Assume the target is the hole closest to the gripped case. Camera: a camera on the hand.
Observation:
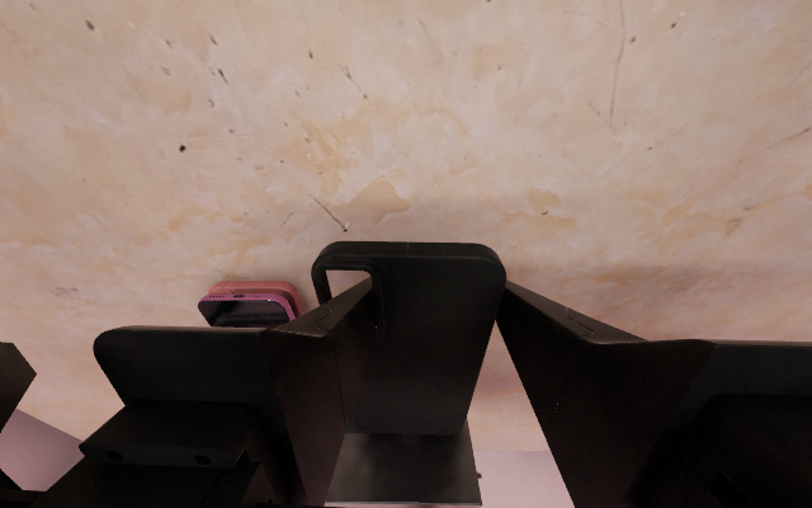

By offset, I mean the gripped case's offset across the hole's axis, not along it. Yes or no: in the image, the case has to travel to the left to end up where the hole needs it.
Yes
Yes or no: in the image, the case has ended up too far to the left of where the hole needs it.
No
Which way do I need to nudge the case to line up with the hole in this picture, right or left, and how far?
Left, 22.0 mm
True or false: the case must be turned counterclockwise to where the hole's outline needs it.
True
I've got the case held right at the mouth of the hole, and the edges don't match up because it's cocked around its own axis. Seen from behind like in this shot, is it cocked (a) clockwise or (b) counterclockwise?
a
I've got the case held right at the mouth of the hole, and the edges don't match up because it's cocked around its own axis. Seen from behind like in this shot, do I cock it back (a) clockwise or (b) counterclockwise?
b
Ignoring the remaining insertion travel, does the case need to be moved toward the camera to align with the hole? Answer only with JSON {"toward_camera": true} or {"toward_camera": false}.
{"toward_camera": false}
